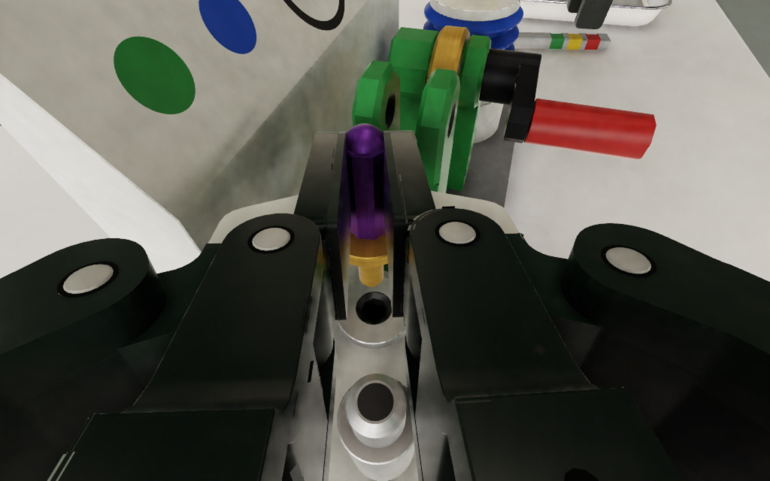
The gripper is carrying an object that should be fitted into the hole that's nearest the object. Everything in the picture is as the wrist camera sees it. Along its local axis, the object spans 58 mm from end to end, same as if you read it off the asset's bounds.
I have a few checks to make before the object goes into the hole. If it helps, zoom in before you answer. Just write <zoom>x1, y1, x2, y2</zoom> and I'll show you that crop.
<zoom>300, 200, 460, 360</zoom>
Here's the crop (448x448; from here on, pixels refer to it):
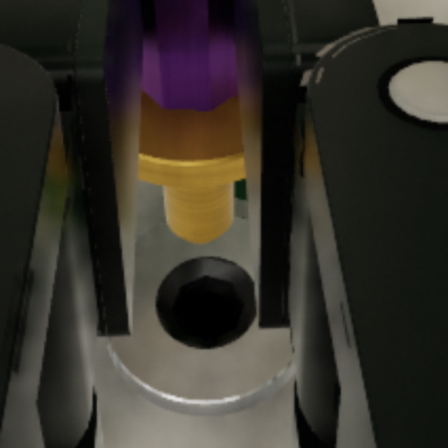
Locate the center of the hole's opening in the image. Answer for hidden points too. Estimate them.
[207, 301]
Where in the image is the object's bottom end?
[200, 227]
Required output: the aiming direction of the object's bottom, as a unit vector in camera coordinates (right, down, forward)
[0.00, 0.65, 0.76]
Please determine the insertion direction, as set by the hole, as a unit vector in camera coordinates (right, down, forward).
[0.03, 0.62, 0.79]
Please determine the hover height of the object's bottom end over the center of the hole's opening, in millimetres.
8.2
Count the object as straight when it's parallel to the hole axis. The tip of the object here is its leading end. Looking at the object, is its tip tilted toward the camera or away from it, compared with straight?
toward
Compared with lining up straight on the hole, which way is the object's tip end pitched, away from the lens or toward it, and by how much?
Toward the lens, 2°
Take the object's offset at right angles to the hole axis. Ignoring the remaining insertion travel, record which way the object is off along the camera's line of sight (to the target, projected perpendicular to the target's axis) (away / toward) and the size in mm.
Away, 5.4 mm
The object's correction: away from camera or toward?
Toward the camera.
